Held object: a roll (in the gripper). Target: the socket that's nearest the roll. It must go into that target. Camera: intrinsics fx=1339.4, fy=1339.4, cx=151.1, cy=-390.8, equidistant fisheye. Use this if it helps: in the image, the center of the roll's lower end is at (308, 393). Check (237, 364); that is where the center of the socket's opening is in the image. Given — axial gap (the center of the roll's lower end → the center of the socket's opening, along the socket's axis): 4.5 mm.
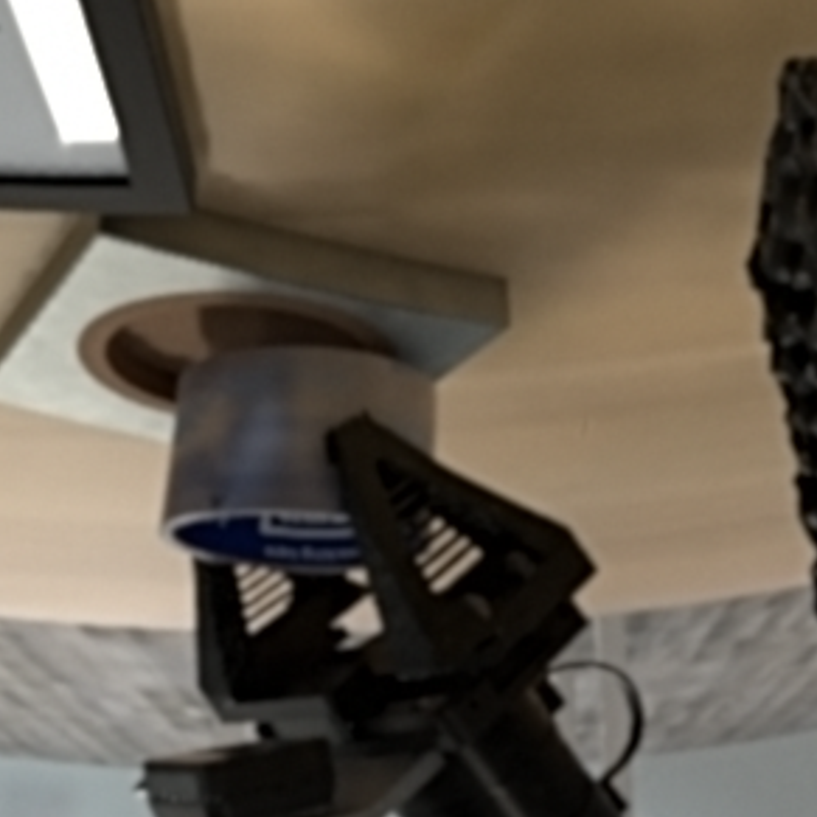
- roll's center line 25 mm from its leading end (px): (302, 463)
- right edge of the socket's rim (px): (371, 367)
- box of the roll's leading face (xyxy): [179, 347, 437, 432]
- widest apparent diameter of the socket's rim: 268 px
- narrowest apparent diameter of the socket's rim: 110 px
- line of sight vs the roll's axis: 70°
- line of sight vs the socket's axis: 65°
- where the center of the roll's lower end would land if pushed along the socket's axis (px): (308, 381)
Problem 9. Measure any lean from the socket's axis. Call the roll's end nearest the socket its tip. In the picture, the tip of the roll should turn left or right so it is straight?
left
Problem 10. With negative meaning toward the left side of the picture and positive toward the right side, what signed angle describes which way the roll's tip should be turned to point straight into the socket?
-2°
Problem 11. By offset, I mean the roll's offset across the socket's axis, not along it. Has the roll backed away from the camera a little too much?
Yes
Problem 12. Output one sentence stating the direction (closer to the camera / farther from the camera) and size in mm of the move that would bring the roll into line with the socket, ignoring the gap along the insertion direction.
Move it 12.0 mm closer to the camera.
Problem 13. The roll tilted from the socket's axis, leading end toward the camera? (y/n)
yes
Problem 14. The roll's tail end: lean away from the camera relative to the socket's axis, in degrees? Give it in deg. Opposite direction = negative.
4
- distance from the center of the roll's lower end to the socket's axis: 26.1 mm
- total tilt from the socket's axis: 5°
